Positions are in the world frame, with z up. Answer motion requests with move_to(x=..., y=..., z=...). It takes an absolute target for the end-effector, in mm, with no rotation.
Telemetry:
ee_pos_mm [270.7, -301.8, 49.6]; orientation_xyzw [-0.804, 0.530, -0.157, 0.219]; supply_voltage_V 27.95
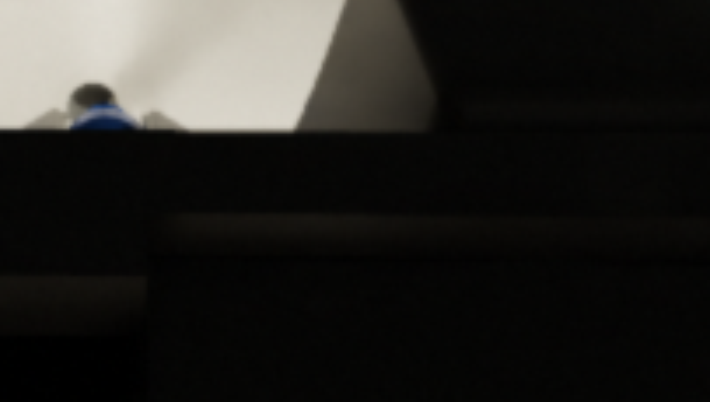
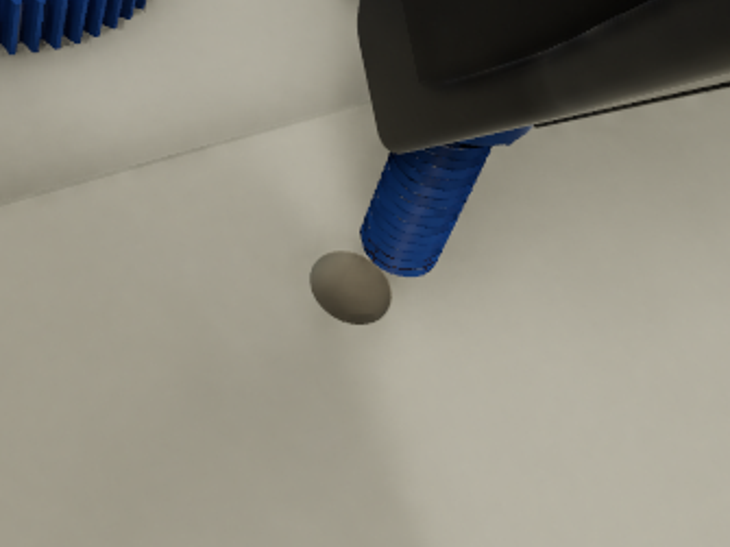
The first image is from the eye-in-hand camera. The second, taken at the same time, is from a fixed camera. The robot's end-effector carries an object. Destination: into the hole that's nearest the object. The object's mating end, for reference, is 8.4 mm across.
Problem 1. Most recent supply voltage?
27.95 V

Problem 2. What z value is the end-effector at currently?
49.6 mm
